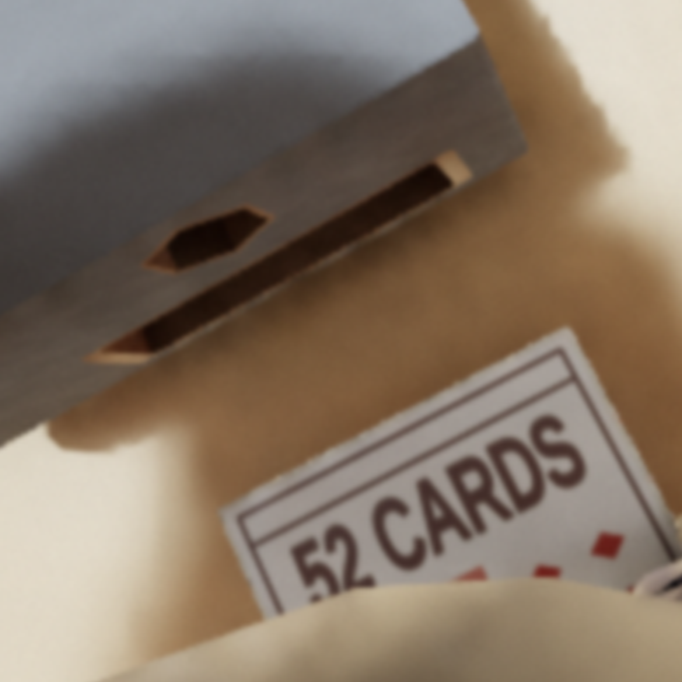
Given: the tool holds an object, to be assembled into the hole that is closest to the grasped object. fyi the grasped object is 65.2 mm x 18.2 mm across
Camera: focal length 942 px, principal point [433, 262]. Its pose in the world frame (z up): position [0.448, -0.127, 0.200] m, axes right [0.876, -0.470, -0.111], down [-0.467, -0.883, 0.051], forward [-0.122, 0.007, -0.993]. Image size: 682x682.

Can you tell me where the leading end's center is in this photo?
[398, 418]
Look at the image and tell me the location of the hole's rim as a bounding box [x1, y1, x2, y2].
[98, 161, 455, 355]
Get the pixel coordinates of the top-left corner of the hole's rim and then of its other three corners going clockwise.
[98, 351], [434, 161], [455, 185], [152, 355]
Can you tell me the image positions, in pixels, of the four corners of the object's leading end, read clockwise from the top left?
[214, 510], [568, 324], [565, 334], [247, 500]
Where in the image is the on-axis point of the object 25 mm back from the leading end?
[465, 553]
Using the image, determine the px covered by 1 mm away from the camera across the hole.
1.6
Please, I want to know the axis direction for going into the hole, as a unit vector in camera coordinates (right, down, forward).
[-0.45, -0.87, 0.21]
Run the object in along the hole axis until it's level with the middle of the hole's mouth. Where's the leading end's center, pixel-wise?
[317, 253]
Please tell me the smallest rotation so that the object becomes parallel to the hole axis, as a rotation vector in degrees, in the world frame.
[-1, 0, 0]
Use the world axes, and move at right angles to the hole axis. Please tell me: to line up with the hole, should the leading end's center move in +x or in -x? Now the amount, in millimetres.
-x, 5.7 mm
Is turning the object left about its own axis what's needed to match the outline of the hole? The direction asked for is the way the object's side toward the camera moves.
yes
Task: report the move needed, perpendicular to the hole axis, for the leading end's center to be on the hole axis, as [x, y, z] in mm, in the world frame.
[-5.7, 0.8, 4.1]
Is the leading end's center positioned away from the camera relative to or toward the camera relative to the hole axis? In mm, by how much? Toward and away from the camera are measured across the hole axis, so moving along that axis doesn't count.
Hard to tell from this view: probably between 5.0 mm toward and 5.0 mm away. I'd look again from closer, or from another side.
